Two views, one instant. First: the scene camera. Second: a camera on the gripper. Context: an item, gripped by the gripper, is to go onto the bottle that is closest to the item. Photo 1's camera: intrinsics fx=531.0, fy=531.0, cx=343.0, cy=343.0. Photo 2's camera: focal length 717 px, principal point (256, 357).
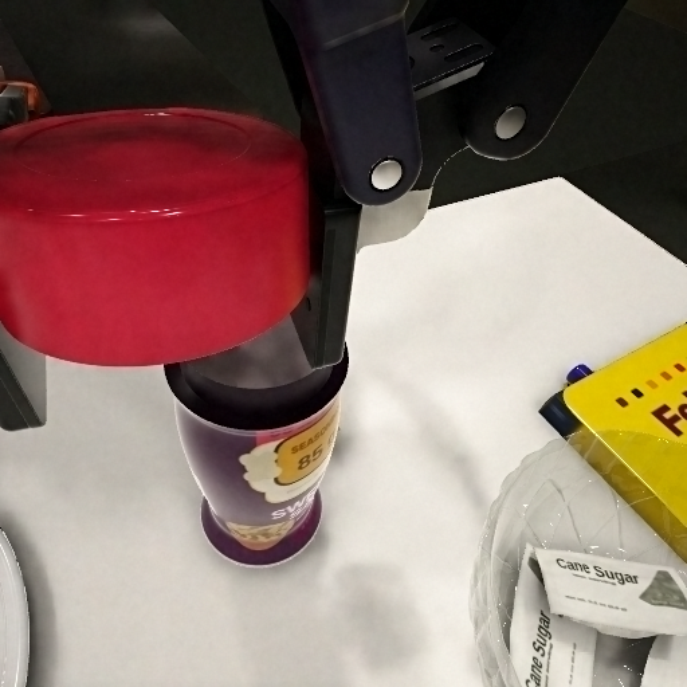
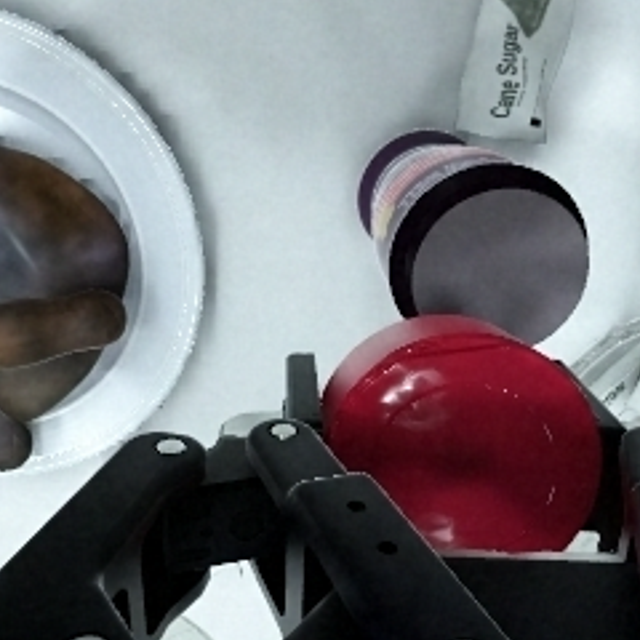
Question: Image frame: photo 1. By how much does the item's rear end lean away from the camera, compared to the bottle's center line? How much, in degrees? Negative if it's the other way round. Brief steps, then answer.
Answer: Leading end at (164, 276)
20 mm back along its center line: (141, 157)
If it were straight, that would be at (143, 168)
The difference has a component of 13.7 px away from the camera
At about 3.55 px/mm, that's 13.7 / 3.55 = 3.9 mm
Its rear end leans asin(3.9 / 20) = 11° that way, so its leading end points towards the camera
=> 11
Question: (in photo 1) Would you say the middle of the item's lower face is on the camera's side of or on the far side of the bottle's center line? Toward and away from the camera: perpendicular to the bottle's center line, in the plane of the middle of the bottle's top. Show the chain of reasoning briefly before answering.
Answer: Photo 1: leading end at (164, 276), bottle at (257, 324)
Photo 2: leading end at (435, 434), bottle at (499, 276)
Let g be the gap along the axis, d the offset away from photo 1's camera, and s the offset to the right in photo 1
s ≈ -17.9 mm
In photo 1 it looks 8.6 mm out along the axis: 0.7 g + 0.71 d + 0.07 s = 8.6
In photo 2 it looks 15.3 mm out along the axis: 0.39 g - 0.54 d + 0.74 s = 15.3
Solving: g = 39.1 mm, d = -24.6 mm
=> camera's side
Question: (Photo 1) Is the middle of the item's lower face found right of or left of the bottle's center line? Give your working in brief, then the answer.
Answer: Leading end at (164, 276), bottle at (257, 324)
Gap along the axis ≈ 38.9 mm
Pushed straight on, it lands at (189, 409)
Its miss has a component of 75.4 px left
Scale that way ≈ 4.22 px/mm
Offset = 75.4 / 4.22 = 17.9 mm
=> left
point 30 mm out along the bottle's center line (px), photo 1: (255, 229)
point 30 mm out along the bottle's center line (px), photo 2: (540, 318)
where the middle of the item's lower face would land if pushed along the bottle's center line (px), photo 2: (405, 359)
